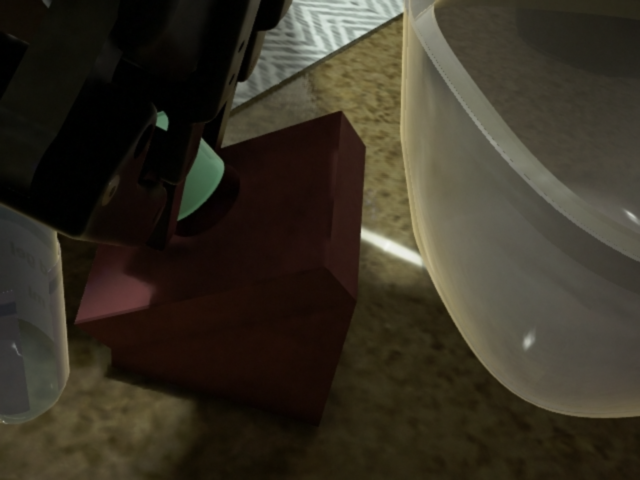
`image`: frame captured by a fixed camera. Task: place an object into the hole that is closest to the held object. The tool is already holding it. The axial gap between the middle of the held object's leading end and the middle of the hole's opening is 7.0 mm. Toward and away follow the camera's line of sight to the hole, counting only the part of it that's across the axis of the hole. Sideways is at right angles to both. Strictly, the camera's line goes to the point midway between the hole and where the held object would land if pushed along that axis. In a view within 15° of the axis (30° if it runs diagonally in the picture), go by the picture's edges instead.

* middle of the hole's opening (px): (201, 199)
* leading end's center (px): (191, 190)
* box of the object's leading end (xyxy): [159, 159, 225, 223]
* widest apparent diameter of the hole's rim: 90 px
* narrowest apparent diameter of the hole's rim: 54 px
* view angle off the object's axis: 67 degrees
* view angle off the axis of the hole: 54 degrees
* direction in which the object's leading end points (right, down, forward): [0.57, 0.63, 0.53]
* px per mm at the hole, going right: 3.4
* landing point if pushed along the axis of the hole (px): (205, 205)
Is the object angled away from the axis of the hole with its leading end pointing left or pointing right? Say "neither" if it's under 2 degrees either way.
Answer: neither
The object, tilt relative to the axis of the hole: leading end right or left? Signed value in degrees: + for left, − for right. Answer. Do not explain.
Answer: 0
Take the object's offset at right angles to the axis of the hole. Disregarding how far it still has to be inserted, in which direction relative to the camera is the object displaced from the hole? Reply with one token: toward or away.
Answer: toward
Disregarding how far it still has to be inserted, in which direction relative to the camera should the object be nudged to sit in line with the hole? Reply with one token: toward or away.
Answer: away
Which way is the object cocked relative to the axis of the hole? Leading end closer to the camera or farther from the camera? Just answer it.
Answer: closer
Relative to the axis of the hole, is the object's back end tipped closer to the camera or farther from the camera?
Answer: farther
